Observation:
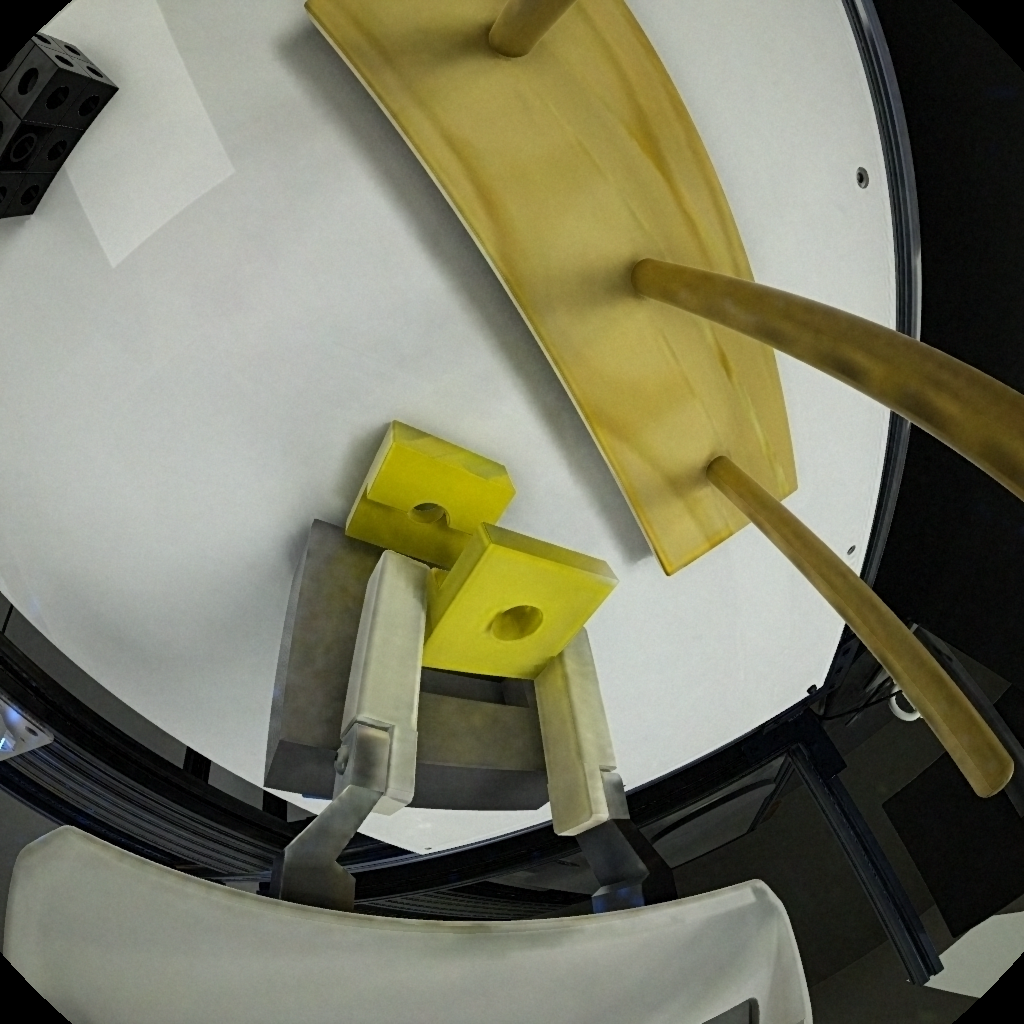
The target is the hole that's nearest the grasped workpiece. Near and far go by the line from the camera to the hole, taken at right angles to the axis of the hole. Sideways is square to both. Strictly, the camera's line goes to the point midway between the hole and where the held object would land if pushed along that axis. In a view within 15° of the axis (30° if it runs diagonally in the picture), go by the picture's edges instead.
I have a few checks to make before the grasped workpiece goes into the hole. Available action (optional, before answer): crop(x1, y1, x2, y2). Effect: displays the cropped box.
crop(290, 520, 530, 760)
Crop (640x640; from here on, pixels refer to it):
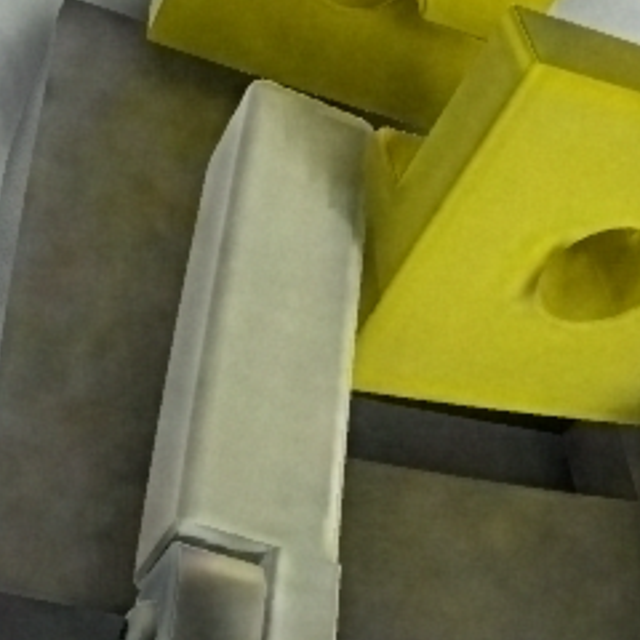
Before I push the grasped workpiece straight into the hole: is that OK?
Not yet. Turn the grasped workpiece 5° clockwise, as seen from its tail end. Shift the grasped workpiece 3.5 mm right and 2.6 mm closer to the camera. Then push it straight in.
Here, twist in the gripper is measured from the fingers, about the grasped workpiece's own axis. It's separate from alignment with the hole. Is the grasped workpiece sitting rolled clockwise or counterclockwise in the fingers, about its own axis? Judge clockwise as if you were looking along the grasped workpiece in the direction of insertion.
Counterclockwise
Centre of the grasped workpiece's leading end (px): (482, 351)
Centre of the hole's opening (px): (465, 414)
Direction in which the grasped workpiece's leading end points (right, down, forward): [-0.51, 0.78, 0.37]
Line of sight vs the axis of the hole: 47°
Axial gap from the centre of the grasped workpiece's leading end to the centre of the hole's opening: 8.7 mm
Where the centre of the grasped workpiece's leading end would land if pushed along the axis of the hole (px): (453, 389)
